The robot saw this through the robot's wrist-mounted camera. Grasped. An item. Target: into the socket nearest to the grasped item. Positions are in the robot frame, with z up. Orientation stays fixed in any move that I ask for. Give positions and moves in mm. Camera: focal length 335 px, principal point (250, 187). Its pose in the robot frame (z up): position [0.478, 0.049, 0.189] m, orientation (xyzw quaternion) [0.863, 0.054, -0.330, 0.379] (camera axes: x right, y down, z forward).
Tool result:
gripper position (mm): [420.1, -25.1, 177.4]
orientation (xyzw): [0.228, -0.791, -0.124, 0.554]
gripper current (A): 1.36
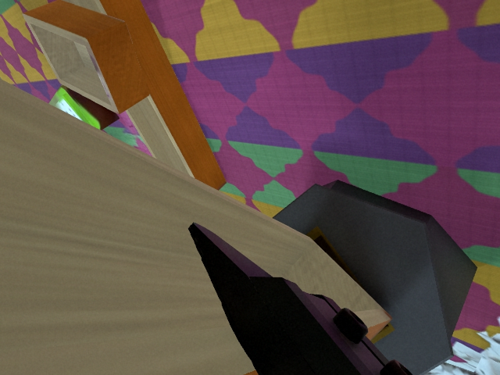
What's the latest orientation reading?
[0.228, -0.791, -0.124, 0.554]

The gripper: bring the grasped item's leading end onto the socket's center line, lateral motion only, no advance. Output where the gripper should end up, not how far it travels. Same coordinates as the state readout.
[418.1, -24.5, 176.7]

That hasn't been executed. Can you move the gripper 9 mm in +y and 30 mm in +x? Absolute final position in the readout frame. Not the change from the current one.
[450.1, -16.1, 177.4]
